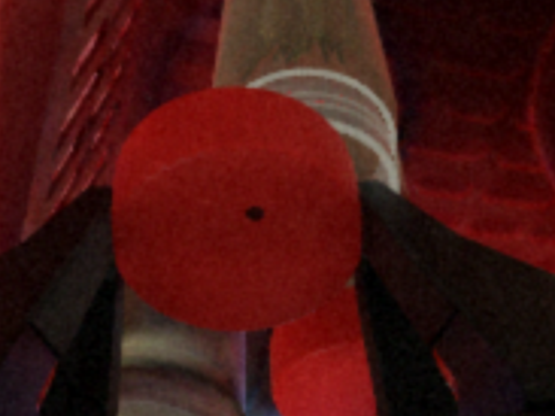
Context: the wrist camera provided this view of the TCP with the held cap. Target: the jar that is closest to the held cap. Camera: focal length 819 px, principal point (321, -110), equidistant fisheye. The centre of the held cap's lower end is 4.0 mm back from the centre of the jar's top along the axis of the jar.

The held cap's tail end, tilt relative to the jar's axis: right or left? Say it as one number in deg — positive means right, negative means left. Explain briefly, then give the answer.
Leading end at (234, 188)
10 mm back along its center line: (236, 223)
If it were straight, that would be at (232, 224)
The difference has a component of 4.2 px right
At about 6.0 px/mm, that's 4.2 / 6.0 = 0.7 mm
Its tail end leans asin(0.7 / 10) = 4° that way, so its leading end points left
So: 4

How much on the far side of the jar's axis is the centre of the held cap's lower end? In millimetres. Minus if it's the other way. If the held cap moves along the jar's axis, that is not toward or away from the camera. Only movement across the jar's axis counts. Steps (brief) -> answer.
Leading end at (234, 188), jar at (307, 197)
Gap along the axis ≈ 4.0 mm
Pushed straight on, it lands at (235, 174)
Its miss has a component of 21.3 px to the near side
Scale that way ≈ 4.24 px/mm
Offset = 21.3 / 4.24 = 5.0 mm
So: -5.0
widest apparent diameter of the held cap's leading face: 241 px
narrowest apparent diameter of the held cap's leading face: 188 px
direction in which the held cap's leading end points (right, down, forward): [-0.12, -0.29, 0.95]
